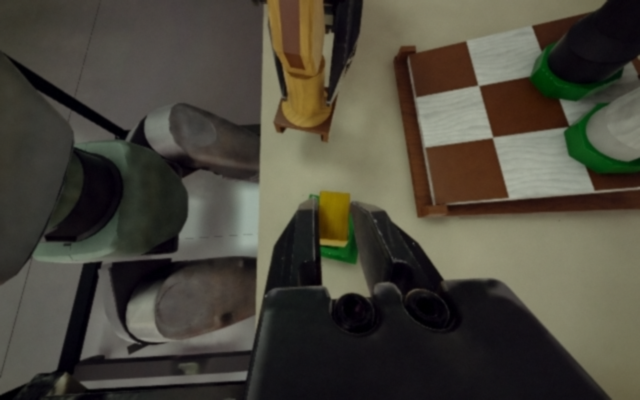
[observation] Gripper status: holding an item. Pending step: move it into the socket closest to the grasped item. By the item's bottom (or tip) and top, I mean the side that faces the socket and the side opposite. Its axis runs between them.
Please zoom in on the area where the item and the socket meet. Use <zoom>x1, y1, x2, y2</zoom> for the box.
<zoom>290, 170, 390, 270</zoom>
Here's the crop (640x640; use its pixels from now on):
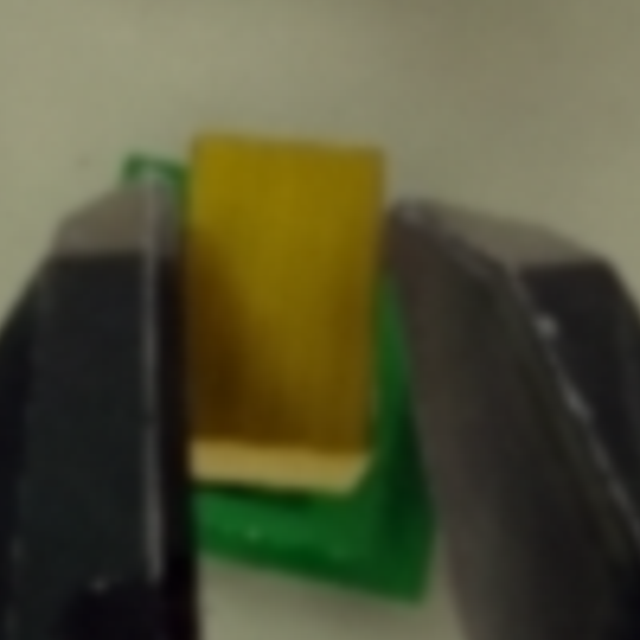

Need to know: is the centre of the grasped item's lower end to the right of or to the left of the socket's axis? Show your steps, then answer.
Bottom at (270, 335), socket at (268, 376)
Gap along the axis ≈ 32.4 mm
Pushed straight in, it lands at (253, 378)
Its miss has a component of 15.0 px left
Scale that way ≈ 8.98 px/mm
Offset = 15.0 / 8.98 = 1.7 mm
So: left

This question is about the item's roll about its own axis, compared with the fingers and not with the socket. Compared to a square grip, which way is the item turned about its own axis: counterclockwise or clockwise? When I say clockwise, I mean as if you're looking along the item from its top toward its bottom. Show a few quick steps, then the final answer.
Across its bottom, its midline runs from (180, 327) to (361, 344)
Square in the fingers, that would run from (179, 339) to (361, 331)
So it's rolled about 8° clockwise
So: clockwise

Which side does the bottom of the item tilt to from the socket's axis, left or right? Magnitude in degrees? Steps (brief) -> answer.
Bottom at (270, 335)
10 mm back along its center line: (276, 301)
If it were straight, that would be at (277, 317)
The difference has a component of 1.4 px left
At about 12.35 px/mm, that's 1.4 / 12.35 = 0.1 mm
Its top leans asin(0.1 / 10) = 1° that way, so its bottom points right
So: 1 deg right

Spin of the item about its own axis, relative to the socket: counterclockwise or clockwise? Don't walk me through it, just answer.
counterclockwise

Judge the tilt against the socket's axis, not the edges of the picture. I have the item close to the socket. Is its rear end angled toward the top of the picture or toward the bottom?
Top

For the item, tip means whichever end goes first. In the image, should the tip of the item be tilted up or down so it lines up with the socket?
up
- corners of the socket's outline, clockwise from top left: (217, 241), (369, 274), (321, 519), (163, 482)
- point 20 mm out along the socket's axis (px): (280, 352)
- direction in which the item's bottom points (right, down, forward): [0.01, 0.37, 0.93]
